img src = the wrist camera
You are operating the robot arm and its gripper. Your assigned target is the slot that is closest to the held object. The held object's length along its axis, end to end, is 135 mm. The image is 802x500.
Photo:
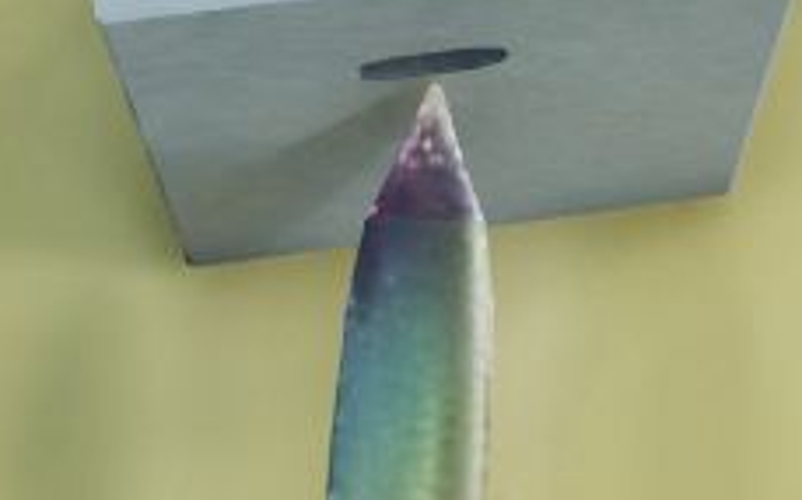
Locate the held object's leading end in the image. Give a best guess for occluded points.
[435, 83]
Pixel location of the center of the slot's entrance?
[432, 64]
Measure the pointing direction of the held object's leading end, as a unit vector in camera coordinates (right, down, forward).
[0.05, -0.97, 0.24]
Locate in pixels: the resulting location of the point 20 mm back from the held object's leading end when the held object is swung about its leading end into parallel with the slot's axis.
[467, 268]
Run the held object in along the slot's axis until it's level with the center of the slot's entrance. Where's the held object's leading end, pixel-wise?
[433, 68]
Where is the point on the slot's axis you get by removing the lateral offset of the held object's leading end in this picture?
[434, 79]
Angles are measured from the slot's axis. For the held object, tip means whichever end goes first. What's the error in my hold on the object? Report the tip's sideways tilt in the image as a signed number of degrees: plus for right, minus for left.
13°
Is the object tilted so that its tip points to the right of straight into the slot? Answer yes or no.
yes
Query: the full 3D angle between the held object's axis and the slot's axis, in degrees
13
